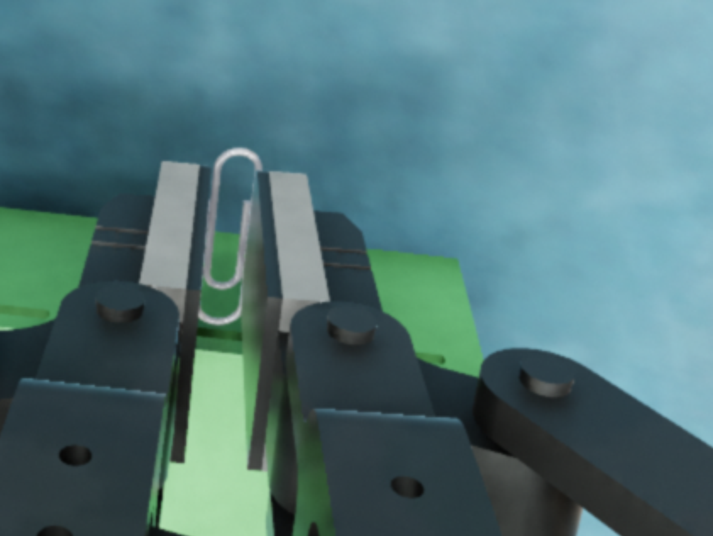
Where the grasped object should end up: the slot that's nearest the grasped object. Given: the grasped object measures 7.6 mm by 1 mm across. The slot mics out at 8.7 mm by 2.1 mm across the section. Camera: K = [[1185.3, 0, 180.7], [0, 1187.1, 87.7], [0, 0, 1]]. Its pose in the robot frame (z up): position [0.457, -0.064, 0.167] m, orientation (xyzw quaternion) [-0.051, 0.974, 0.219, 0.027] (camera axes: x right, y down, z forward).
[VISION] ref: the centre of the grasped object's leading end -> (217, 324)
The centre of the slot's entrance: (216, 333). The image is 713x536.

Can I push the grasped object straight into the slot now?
Not yet. Twist the grasped object 8 deg clockwise, as seen from its back end. Then slide it straight in.

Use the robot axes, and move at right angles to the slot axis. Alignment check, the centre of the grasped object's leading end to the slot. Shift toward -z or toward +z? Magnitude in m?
+z, 0.0002 m

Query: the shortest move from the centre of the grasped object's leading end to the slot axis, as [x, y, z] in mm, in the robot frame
[0.0, 0.0, 0.2]

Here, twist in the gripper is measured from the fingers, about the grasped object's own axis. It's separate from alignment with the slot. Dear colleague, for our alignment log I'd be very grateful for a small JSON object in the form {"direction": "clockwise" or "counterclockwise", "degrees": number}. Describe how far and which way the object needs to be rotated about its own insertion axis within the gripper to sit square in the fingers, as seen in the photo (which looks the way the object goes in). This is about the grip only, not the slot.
{"direction": "clockwise", "degrees": 7}

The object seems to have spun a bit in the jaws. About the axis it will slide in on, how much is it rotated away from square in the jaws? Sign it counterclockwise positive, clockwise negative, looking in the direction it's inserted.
7°

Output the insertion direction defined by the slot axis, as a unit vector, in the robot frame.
[0.00, 1.00, 0.00]
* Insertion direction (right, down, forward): [-0.09, 0.90, 0.43]
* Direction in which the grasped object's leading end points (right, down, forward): [-0.07, 0.90, 0.44]
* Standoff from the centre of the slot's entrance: 0.0015 m
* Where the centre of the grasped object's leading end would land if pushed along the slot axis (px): (216, 332)
